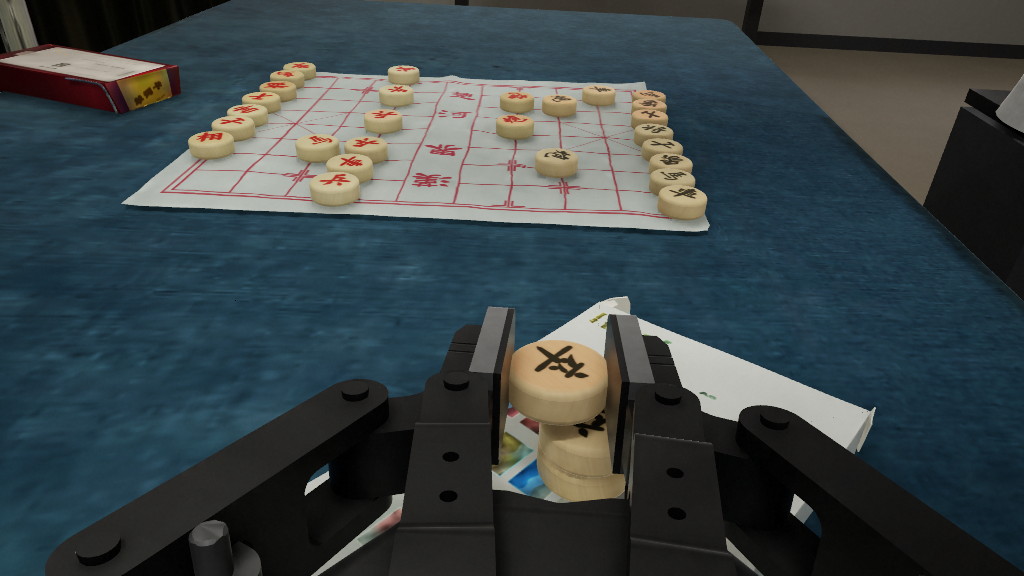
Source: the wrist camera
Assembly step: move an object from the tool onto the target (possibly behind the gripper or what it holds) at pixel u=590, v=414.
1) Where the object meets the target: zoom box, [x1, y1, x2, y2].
[430, 240, 690, 500]
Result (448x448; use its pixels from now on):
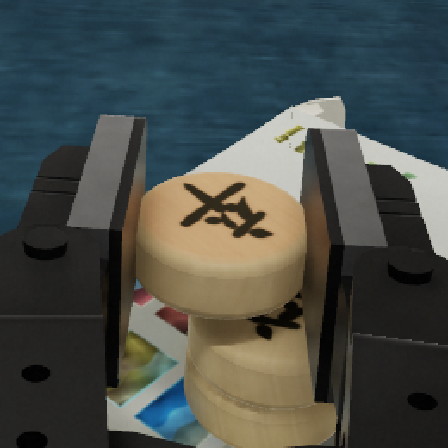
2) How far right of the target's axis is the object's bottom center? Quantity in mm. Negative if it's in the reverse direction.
-9.0
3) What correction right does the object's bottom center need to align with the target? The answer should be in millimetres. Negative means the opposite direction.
9.0
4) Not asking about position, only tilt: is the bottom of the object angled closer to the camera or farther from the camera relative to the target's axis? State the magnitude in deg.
closer, 5°
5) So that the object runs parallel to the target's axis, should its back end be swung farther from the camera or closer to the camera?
closer
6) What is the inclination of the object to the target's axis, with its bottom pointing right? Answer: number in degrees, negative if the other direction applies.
1
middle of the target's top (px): [277, 301]
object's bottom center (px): [218, 270]
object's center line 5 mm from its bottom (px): [220, 241]
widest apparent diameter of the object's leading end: 175 px
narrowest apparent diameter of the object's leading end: 102 px
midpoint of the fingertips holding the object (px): [222, 202]
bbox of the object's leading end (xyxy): [131, 221, 306, 325]
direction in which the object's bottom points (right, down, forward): [-0.03, 0.89, 0.45]
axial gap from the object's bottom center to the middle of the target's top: 4.8 mm
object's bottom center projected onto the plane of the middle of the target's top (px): [216, 295]
